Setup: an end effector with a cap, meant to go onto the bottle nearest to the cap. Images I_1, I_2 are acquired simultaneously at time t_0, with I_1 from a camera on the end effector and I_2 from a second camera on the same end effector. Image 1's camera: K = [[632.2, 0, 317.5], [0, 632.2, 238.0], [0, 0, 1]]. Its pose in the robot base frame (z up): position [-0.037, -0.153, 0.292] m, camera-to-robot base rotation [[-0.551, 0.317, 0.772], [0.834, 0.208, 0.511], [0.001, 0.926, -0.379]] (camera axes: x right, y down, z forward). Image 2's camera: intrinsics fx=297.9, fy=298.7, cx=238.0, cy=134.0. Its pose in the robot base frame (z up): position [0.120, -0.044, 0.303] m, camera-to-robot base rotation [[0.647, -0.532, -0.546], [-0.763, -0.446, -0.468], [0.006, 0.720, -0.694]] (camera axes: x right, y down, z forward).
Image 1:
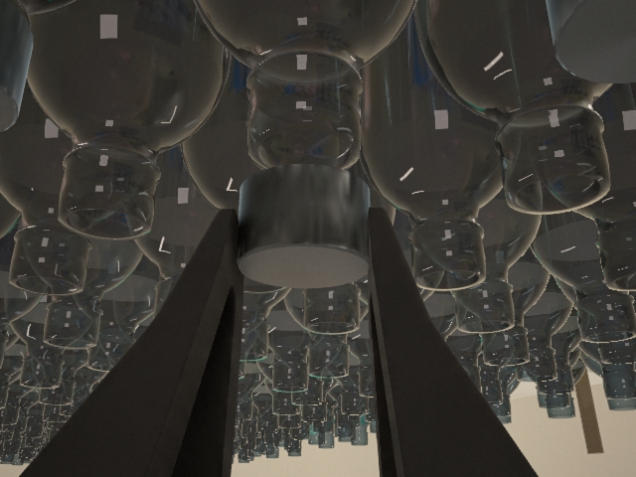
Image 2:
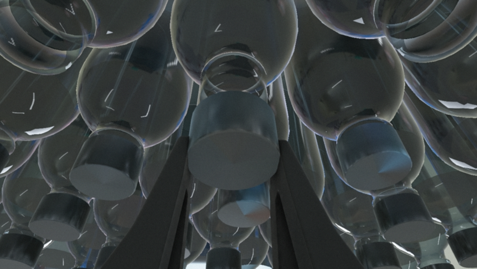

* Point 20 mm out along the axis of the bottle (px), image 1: [303, 238]
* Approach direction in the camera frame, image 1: [0.00, -0.93, 0.38]
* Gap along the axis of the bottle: 9.1 mm
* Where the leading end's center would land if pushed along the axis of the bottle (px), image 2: [233, 106]
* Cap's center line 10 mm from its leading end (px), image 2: [233, 146]
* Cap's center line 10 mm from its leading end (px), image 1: [304, 237]
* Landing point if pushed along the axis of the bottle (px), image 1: [305, 157]
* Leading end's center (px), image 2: [233, 124]
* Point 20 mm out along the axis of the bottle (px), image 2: [233, 152]
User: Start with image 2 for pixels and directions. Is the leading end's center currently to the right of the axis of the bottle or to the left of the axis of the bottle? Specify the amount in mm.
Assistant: 0.0 mm
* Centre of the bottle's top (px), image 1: [304, 153]
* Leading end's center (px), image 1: [304, 194]
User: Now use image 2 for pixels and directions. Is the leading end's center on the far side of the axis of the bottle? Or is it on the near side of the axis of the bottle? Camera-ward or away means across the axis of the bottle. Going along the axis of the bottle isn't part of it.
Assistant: Near side
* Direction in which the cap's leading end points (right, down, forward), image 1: [0.00, -0.93, 0.37]
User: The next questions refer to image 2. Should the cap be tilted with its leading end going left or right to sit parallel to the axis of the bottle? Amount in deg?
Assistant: 0°
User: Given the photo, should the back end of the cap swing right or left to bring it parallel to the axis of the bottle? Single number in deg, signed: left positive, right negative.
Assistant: 0
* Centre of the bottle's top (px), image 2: [233, 110]
